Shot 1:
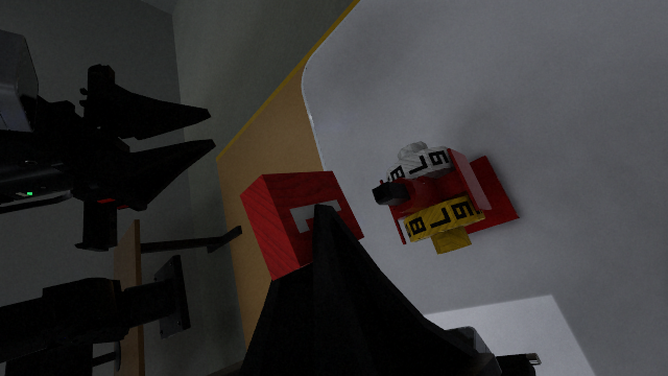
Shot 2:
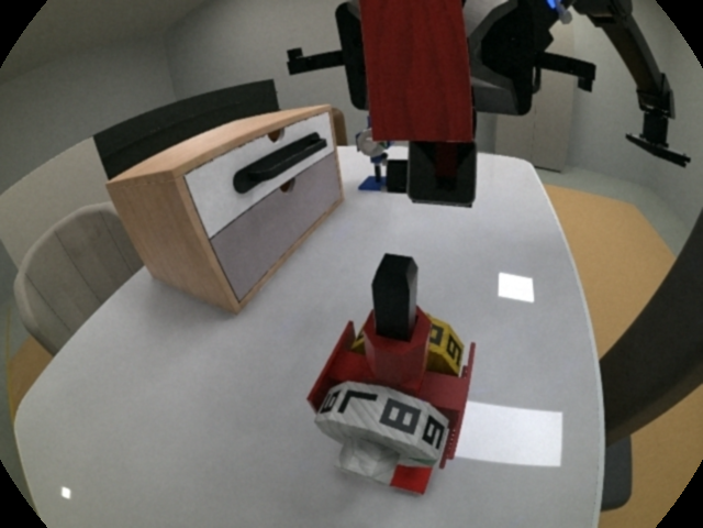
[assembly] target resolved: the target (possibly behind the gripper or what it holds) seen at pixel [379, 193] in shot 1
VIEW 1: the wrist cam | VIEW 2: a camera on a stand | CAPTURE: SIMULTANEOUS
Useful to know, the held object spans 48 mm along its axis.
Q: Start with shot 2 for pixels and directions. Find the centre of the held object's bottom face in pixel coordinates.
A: [430, 136]
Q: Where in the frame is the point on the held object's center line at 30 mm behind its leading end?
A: [421, 25]
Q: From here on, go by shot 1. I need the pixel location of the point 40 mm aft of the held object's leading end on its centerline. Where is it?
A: [281, 224]
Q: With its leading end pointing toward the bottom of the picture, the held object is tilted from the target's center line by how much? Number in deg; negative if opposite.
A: -8
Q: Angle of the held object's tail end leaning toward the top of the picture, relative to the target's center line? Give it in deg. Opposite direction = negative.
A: -8
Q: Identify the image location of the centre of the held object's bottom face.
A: [336, 210]
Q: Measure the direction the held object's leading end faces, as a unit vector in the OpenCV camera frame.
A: [0.60, -0.08, 0.80]
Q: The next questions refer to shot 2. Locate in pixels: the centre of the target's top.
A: [394, 262]
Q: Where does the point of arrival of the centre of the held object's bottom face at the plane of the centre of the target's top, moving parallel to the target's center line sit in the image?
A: [427, 251]
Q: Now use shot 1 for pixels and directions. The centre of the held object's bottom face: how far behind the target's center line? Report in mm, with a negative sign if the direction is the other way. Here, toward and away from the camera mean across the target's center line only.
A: +4.7
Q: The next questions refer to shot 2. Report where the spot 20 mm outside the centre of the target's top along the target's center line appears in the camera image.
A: [392, 201]
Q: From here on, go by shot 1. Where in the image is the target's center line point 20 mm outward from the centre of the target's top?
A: [360, 191]
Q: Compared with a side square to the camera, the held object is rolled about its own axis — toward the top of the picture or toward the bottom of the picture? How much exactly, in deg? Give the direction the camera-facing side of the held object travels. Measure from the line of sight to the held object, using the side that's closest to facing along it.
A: up, 14°
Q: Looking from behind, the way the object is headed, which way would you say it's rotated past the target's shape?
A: Counterclockwise.
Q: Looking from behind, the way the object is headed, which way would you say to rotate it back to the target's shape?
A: Clockwise.
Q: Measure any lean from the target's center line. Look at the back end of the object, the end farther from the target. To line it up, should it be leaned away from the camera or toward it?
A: Away
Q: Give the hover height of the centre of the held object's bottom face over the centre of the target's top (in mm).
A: 35.8 mm
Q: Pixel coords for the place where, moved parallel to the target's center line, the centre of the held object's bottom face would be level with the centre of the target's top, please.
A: [372, 209]
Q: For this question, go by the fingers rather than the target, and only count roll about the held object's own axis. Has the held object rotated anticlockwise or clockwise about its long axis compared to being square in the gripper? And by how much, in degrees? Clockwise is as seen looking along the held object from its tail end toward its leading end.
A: 0°
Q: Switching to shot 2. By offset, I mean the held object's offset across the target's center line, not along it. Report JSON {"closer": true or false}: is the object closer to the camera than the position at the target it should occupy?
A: {"closer": false}
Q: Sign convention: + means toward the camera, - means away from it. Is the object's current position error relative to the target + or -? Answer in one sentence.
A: The error is -.
